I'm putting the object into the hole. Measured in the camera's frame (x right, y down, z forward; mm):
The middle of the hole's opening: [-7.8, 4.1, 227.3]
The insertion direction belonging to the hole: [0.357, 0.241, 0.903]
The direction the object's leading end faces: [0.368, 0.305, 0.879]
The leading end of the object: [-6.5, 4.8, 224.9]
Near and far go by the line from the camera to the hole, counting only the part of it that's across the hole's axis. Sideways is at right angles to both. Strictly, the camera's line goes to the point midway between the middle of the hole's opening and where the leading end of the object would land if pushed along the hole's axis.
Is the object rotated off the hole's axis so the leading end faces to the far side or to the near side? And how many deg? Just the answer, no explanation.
3° to the near side

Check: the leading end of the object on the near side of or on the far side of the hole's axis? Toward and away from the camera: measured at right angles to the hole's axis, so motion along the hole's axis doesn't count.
near side

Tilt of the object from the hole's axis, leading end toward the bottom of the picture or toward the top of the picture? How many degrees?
3° down
